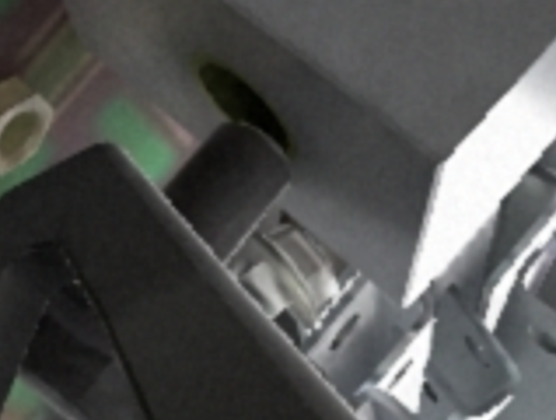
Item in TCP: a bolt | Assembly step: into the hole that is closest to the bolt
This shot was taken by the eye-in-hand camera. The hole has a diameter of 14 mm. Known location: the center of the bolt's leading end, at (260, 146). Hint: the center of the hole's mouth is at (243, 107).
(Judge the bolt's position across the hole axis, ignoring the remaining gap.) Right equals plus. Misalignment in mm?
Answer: 4 mm
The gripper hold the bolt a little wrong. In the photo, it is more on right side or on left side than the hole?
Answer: Right side
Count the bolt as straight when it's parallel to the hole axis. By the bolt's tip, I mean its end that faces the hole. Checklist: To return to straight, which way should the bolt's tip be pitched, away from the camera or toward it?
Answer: The tip should be pitched 4° toward the camera.
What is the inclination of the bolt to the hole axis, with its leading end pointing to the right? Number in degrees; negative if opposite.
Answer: -4
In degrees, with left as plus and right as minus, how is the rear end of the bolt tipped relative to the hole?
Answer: -4°
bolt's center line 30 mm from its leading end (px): (87, 357)
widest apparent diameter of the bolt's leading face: 93 px
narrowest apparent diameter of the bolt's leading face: 32 px
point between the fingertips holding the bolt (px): (130, 253)
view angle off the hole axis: 73°
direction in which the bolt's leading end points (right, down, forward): [0.59, -0.75, 0.30]
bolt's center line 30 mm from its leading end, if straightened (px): (70, 344)
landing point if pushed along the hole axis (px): (272, 134)
